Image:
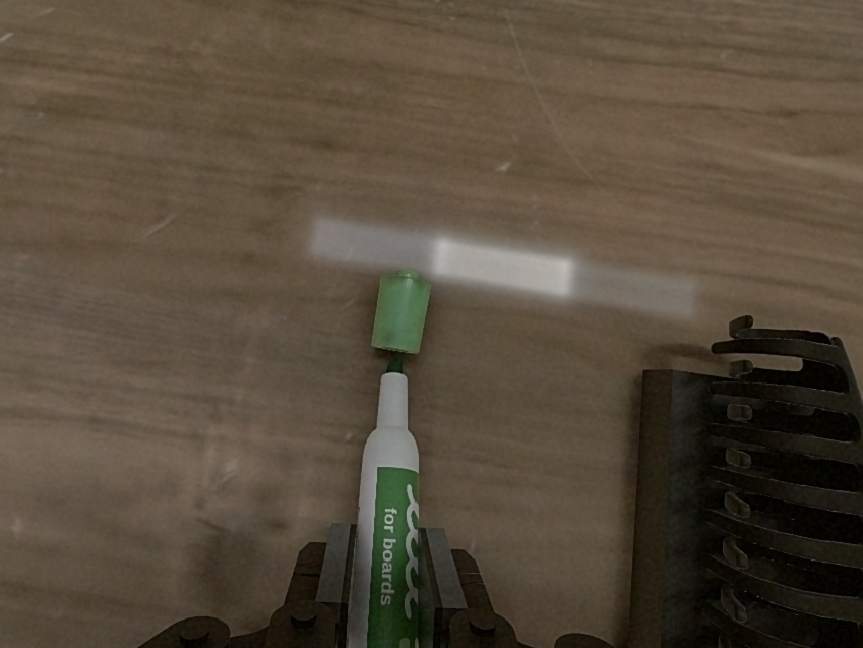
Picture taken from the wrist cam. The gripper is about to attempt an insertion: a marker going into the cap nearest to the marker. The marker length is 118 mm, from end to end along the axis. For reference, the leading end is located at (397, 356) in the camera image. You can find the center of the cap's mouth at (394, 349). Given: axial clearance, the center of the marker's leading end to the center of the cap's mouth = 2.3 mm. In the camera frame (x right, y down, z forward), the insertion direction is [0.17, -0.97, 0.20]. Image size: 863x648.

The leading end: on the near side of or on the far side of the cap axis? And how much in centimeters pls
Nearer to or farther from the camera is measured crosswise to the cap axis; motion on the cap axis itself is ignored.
Unclear from this view: somewhere between 1.30 cm to the near side and 1.40 cm to the far side. I'd look again from closer, or from another side.
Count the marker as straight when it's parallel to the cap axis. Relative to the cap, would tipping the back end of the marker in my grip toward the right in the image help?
No
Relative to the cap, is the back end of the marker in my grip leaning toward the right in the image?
Yes
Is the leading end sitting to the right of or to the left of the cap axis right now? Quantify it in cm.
0.13 cm right
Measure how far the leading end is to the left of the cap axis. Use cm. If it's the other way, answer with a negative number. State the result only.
-0.13
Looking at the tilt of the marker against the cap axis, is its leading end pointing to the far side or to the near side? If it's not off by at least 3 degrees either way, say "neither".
Far side
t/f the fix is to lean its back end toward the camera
false
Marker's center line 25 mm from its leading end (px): (394, 436)
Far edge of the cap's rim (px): (394, 350)
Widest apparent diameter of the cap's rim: 29 px
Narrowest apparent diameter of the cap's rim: 2 px
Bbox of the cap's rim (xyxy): [380, 346, 409, 352]
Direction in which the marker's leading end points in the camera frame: [0.05, -0.85, 0.53]
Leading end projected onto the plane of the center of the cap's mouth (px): (399, 349)
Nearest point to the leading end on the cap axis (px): (393, 356)
